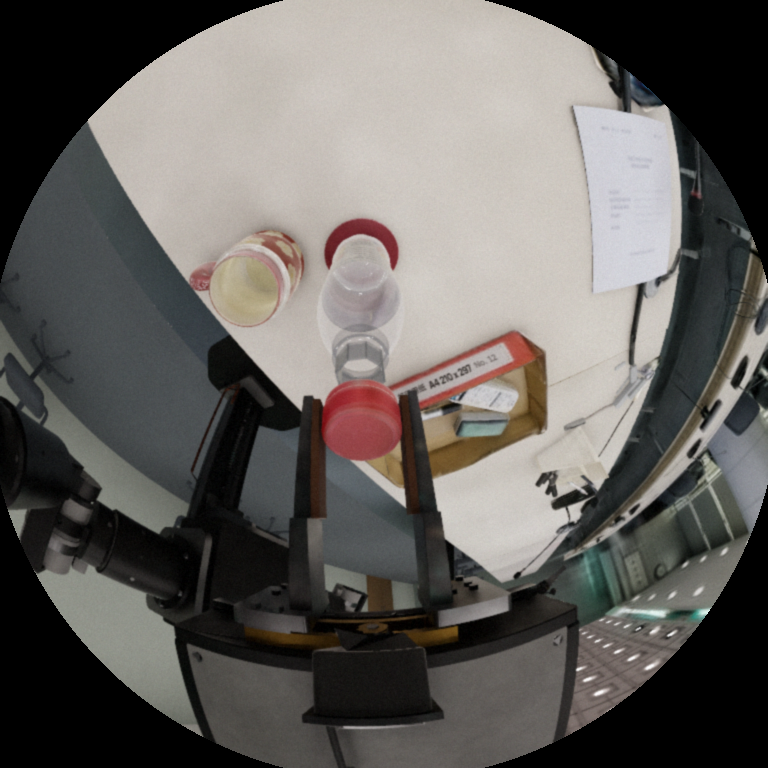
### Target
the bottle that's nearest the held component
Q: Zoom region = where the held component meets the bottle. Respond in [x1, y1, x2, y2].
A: [300, 300, 460, 460]
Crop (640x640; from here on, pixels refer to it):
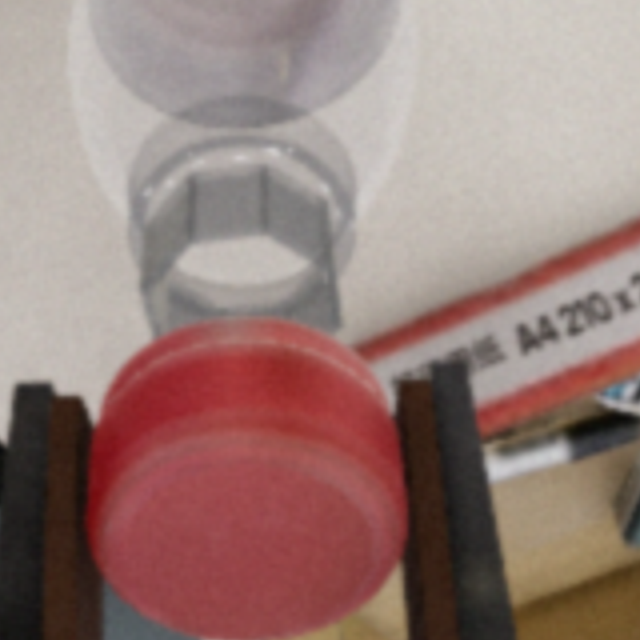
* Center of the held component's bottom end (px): (245, 434)
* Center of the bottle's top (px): (242, 308)
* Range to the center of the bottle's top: 14.1 cm
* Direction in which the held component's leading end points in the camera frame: [-0.08, -0.58, 0.81]
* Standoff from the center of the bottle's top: 26.7 mm
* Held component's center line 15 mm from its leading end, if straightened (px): (246, 544)
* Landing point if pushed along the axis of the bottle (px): (243, 278)

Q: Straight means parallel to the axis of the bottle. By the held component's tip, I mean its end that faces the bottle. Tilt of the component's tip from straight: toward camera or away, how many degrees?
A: Away, 6°

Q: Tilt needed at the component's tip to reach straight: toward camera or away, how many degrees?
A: Toward, 6°

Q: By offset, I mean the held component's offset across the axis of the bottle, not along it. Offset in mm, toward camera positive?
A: 5.0 mm

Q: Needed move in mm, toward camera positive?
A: -5.0 mm

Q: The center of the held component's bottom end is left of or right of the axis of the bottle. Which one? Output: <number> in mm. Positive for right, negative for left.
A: +0.3
